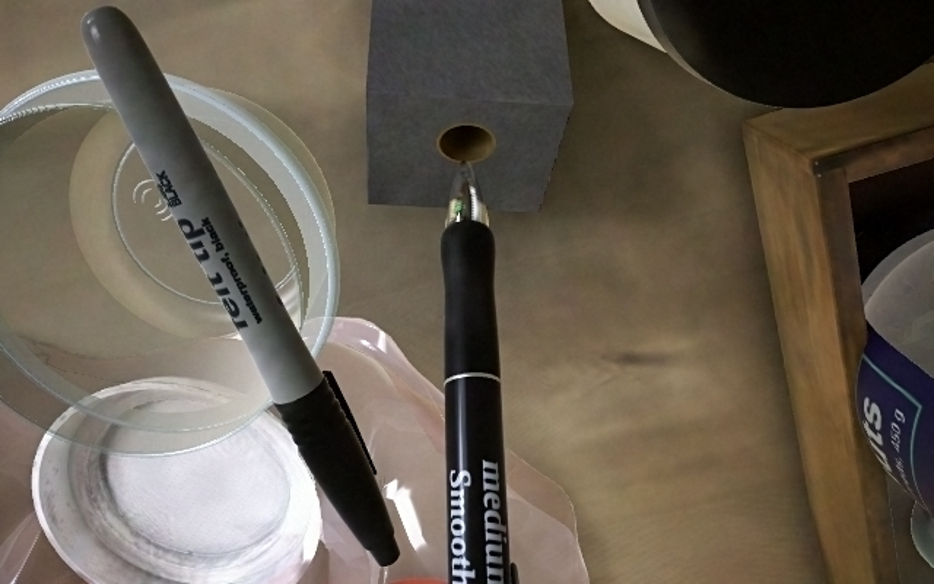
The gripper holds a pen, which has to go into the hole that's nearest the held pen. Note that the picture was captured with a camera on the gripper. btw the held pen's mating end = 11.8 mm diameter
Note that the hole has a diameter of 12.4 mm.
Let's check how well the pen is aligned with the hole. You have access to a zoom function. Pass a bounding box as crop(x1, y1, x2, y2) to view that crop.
crop(300, 50, 610, 360)
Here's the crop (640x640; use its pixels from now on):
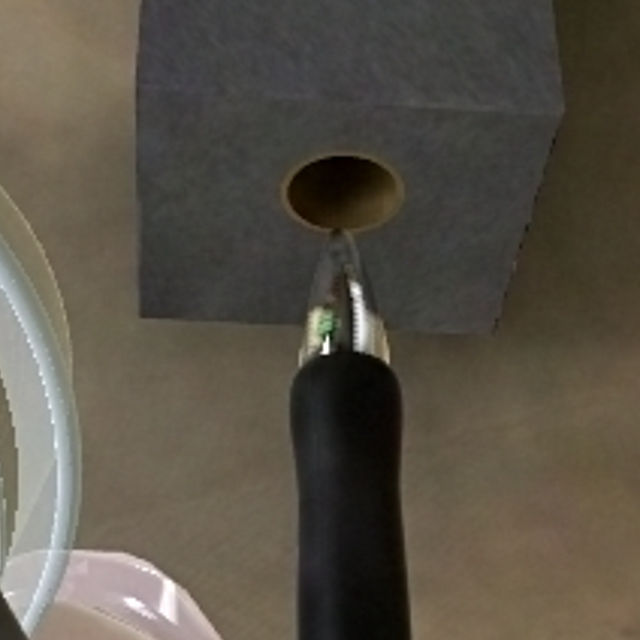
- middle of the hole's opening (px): x=342, y=193
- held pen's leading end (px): x=340, y=234
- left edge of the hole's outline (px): x=287, y=194
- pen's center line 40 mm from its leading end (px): x=351, y=569
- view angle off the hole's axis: 49°
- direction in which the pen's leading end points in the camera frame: [-0.03, -0.89, 0.45]
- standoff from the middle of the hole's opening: 8 mm
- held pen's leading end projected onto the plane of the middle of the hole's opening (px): x=338, y=177
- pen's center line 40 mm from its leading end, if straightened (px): x=346, y=559
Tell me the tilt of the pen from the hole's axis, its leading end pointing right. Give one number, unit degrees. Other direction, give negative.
-1
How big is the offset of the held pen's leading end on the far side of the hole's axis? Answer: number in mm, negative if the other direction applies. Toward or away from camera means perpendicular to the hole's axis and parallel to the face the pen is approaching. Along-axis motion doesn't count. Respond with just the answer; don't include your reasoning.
-3
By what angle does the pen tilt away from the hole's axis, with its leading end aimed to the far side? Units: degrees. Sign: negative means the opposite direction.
-3
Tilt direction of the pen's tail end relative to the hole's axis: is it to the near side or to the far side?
far side
